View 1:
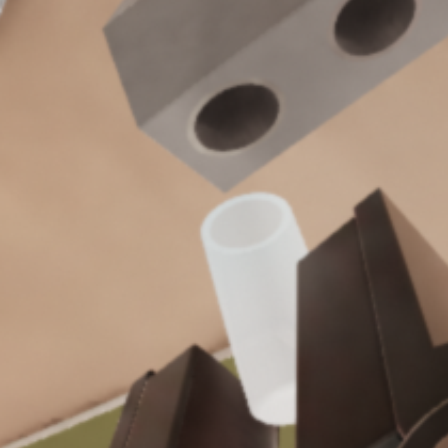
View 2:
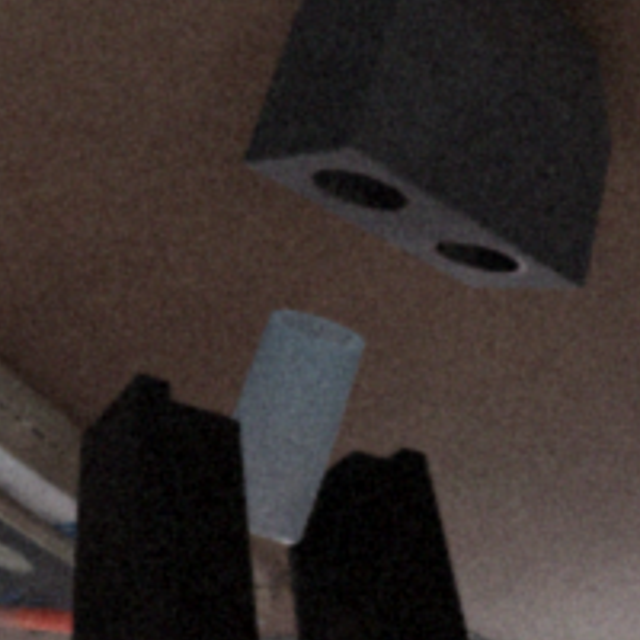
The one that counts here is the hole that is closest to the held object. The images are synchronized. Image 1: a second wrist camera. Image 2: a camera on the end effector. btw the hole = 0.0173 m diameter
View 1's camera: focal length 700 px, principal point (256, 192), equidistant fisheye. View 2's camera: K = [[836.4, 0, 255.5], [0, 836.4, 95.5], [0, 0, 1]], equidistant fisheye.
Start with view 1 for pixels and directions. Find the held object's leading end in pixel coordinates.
(246, 224)

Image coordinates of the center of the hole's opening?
(237, 118)

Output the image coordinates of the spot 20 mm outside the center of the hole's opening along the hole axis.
(276, 195)

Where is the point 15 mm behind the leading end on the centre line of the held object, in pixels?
(271, 300)

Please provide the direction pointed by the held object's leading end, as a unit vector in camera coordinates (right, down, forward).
[-0.26, -0.73, 0.63]

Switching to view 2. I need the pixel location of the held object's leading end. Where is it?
(317, 329)

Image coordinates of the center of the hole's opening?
(360, 190)

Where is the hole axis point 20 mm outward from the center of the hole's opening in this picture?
(325, 300)

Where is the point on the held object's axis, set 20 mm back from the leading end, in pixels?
(275, 451)

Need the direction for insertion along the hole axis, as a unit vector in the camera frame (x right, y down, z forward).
[0.32, -0.87, 0.37]

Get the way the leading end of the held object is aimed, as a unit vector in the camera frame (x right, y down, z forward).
[0.33, -0.82, 0.46]

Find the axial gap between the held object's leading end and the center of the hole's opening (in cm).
2.6 cm

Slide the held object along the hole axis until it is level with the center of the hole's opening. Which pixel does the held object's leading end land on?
(365, 175)

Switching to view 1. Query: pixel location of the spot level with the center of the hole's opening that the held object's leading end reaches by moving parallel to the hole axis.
(197, 117)

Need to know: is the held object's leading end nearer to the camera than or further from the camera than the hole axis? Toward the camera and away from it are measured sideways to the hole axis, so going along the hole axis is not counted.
Nearer

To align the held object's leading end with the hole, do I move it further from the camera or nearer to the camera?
Further

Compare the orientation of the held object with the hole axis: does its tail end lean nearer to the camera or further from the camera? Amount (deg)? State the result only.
Nearer, 3°

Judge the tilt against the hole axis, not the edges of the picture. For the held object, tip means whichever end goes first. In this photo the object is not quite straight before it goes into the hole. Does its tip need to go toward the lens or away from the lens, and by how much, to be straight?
Toward the lens, 3°

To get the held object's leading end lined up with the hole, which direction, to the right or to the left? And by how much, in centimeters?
Right, 0.7 cm

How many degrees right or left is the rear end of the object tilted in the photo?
5° left.

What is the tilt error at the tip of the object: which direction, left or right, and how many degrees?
Right, 5°

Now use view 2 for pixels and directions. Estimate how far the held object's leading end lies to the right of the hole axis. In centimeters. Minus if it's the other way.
0.0
